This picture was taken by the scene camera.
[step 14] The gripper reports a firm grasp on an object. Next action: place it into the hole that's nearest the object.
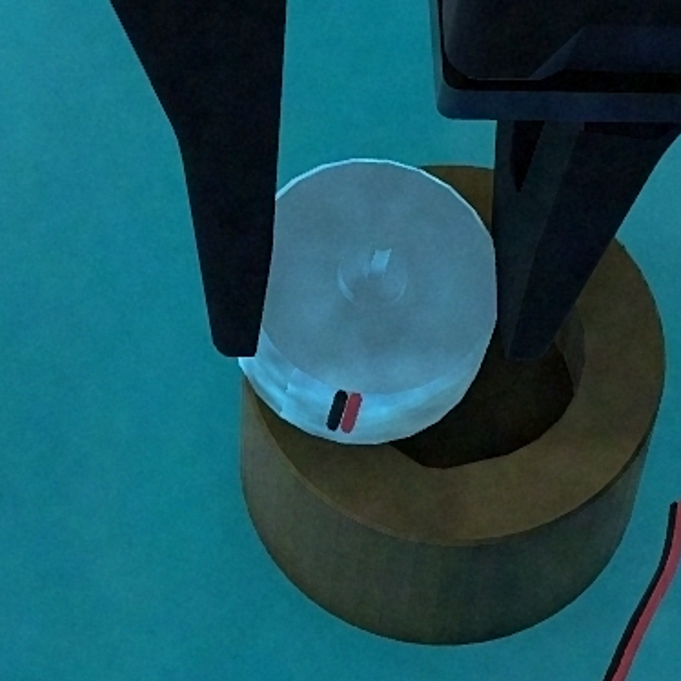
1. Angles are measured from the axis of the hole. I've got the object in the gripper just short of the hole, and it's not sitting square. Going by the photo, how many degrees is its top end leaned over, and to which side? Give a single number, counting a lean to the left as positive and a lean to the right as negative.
-4°
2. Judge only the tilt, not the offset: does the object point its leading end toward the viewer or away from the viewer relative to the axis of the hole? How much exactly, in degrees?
5 degrees away
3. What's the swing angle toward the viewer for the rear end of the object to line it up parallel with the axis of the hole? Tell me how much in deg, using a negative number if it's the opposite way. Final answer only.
-5
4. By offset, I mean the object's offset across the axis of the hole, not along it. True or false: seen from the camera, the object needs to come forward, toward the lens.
False
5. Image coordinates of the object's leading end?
(359, 322)
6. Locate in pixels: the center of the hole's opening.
(455, 348)
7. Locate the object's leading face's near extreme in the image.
(343, 443)
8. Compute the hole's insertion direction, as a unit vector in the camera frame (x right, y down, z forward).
[-0.06, 0.43, 0.90]
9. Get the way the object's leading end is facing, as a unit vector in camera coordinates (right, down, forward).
[-0.12, 0.33, 0.94]
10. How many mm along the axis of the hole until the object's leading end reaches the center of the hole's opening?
6.2 mm
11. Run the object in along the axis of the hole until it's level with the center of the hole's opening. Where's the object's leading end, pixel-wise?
(356, 351)
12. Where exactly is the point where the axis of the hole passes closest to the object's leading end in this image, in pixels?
(459, 319)
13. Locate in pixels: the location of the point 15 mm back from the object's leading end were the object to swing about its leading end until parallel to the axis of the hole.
(366, 249)
